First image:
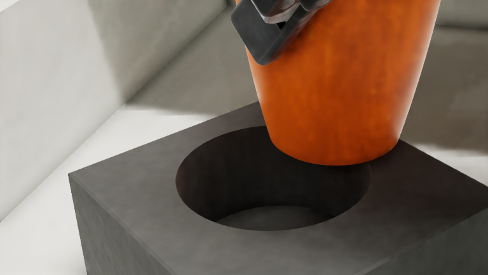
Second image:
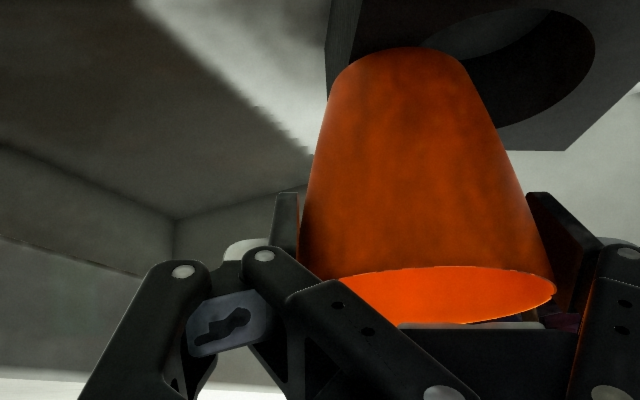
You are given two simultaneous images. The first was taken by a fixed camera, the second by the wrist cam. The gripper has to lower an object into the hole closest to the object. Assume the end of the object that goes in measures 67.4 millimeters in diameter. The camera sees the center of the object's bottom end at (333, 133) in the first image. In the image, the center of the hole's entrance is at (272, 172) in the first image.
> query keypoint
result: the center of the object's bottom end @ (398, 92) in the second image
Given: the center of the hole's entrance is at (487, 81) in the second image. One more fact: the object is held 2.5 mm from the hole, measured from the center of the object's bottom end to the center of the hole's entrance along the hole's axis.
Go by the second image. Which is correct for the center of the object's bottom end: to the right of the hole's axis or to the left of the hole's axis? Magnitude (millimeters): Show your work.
Leading end at (398, 92), hole at (487, 81)
Gap along the axis ≈ 2.5 mm
Pushed straight in, it lands at (397, 86)
Its miss has a component of 89.3 px left
Scale that way ≈ 2.79 px/mm
Offset = 89.3 / 2.79 = 32.0 mm
Answer: 32.0 mm left

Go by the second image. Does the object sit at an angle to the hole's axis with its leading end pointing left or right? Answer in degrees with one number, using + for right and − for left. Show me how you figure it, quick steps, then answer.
Leading end at (398, 92)
50 mm back along its center line: (410, 216)
If it were straight, that would be at (413, 216)
The difference has a component of 3.2 px left
At about 3.07 px/mm, that's 3.2 / 3.07 = 1.0 mm
Its back end leans asin(1.0 / 50) = 1° that way, so its leading end points right
Answer: 1

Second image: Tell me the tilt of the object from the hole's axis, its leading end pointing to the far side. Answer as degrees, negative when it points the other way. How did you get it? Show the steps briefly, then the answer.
If it were straight, the object would be seen about 55° from end-on
It's seen about 54° from end-on
Its back end leans 55 - 54 = 1° to the near side, so its leading end points to the far side
Answer: 1
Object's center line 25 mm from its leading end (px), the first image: (335, 75)
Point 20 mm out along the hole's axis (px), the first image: (270, 125)
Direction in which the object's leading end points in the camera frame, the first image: [0.03, 0.87, 0.49]
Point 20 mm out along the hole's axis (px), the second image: (497, 127)
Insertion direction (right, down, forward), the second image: [-0.04, -0.91, 0.41]
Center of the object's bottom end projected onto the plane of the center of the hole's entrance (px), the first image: (333, 139)
